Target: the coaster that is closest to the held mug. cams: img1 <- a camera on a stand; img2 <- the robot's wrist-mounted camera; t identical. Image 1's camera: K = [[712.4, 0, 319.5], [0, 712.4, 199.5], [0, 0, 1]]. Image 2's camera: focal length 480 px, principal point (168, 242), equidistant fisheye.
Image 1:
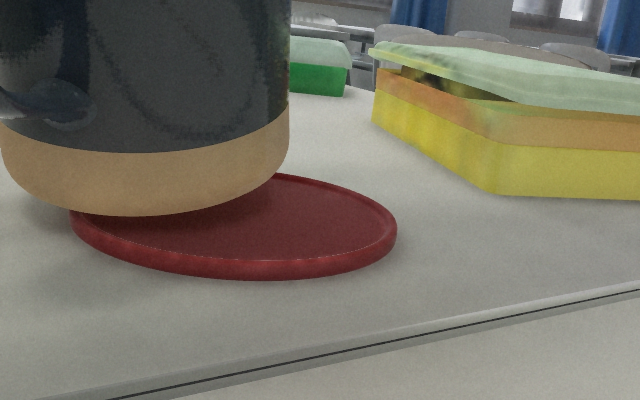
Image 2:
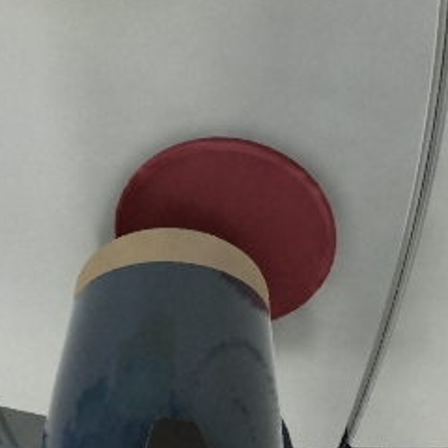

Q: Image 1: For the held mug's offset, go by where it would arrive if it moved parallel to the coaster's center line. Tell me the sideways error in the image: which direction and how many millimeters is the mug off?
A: Left, 24.6 mm

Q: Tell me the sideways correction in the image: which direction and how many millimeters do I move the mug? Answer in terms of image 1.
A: Right, 24.6 mm

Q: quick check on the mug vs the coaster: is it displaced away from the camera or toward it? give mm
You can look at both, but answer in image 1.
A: away from the camera, 11.2 mm

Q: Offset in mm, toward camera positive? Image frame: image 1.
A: -11.2 mm

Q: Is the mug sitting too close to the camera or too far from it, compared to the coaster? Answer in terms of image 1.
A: Too far

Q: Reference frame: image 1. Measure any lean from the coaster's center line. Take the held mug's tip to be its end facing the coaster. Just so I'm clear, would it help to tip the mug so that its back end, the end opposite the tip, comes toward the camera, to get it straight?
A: No

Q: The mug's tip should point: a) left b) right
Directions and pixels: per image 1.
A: a
